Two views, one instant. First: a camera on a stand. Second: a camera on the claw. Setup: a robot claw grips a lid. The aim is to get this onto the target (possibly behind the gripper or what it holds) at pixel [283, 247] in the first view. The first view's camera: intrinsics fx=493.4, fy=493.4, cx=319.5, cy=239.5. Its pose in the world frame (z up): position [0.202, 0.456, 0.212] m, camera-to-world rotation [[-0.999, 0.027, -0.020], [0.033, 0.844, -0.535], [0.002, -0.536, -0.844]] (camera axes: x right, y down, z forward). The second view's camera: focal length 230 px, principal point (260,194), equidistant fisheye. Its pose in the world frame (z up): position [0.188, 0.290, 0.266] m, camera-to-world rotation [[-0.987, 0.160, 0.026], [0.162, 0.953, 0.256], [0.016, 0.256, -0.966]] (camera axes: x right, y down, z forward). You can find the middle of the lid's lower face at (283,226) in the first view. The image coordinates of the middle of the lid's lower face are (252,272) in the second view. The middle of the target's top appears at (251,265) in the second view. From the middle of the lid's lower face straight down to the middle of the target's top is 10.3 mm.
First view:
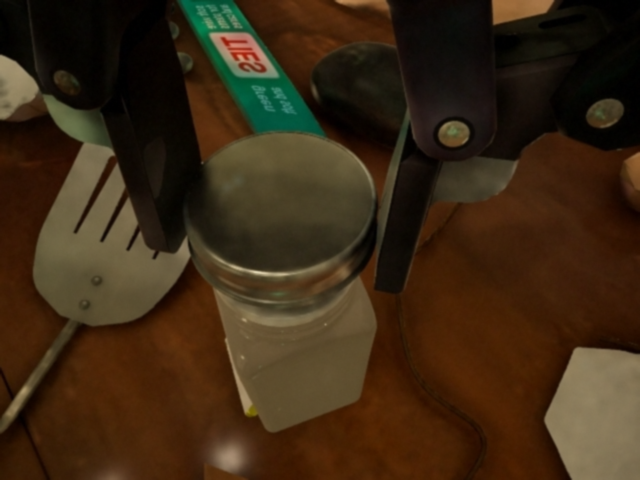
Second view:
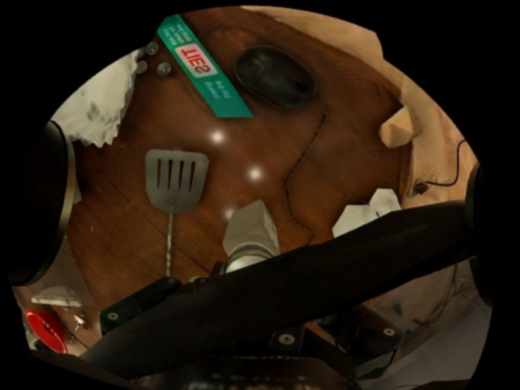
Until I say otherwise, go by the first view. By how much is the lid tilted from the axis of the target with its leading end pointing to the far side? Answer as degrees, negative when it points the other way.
-4
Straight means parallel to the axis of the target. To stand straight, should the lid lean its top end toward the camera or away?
toward
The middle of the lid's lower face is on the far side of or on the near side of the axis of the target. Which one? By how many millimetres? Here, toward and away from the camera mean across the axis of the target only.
near side, 0.5 mm
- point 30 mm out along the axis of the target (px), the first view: (274,170)
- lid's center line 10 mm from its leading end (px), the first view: (280,198)
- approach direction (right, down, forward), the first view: [0.00, 0.54, 0.84]
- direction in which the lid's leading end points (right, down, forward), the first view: [0.00, 0.59, 0.81]
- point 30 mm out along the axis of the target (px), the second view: (250,287)
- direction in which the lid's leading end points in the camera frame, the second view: [-0.01, -0.20, 0.98]
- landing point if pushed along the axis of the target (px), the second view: (252,265)
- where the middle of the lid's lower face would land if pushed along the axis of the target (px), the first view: (285,248)
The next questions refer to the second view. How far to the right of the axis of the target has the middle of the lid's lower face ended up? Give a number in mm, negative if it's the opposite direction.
0.7
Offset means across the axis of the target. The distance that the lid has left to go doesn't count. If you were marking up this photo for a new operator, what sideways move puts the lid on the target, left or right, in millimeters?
Left, 0.7 mm
